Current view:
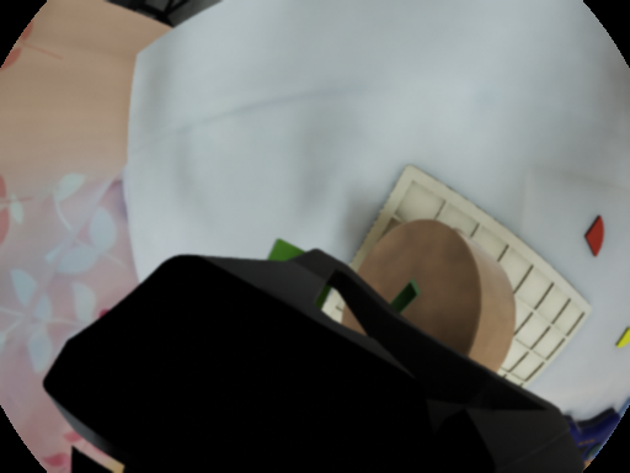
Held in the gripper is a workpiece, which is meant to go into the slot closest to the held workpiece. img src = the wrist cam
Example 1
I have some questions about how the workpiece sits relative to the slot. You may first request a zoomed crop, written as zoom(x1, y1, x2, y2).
zoom(260, 220, 430, 390)
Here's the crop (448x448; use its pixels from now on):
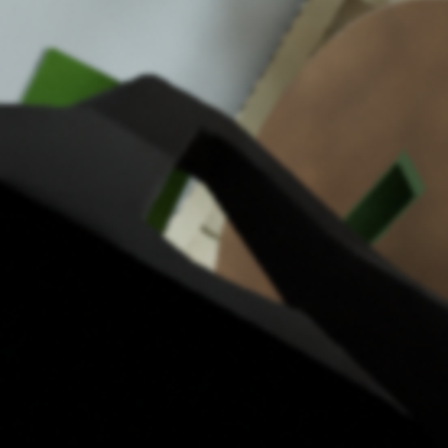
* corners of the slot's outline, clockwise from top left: (397, 161), (415, 195), (302, 308), (292, 273)
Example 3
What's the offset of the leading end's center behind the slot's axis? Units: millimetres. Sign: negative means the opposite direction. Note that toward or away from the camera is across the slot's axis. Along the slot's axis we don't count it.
0.5
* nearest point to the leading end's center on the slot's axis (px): (175, 190)
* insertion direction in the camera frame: [0.88, 0.35, 0.31]
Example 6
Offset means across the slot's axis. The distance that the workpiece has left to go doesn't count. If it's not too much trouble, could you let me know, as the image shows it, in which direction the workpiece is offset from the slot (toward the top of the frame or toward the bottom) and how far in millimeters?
Toward the bottom of the frame, 2.6 mm
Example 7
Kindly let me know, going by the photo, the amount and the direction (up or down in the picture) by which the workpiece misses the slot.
Down, 2.6 mm
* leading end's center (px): (168, 208)
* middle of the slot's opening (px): (349, 239)
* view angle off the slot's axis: 49 deg
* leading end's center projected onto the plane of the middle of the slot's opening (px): (343, 254)
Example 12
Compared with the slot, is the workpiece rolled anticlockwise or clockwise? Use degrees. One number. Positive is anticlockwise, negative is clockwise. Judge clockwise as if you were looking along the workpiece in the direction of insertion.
31
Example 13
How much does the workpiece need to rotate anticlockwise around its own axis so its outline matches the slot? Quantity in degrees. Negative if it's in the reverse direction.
-31
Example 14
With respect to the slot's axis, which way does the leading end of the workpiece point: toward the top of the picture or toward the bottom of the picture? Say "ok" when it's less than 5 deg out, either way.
down
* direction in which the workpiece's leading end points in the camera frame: [0.84, 0.45, 0.30]
